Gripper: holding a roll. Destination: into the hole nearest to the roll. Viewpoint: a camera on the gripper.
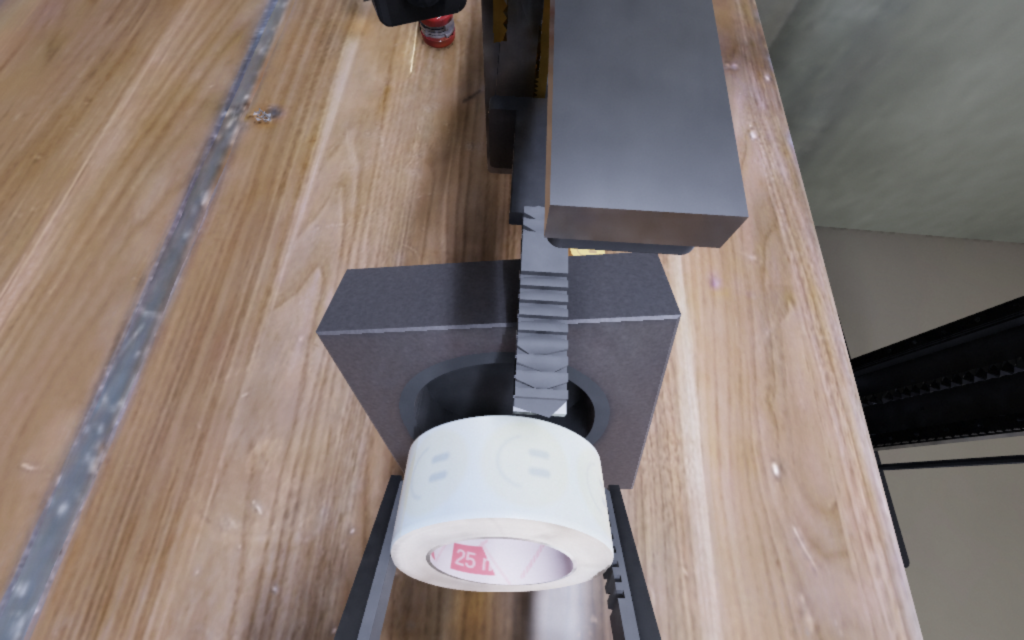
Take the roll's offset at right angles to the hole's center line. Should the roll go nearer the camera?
Yes
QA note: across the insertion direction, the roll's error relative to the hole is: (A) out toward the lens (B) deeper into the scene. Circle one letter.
B
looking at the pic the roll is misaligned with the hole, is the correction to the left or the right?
to the left
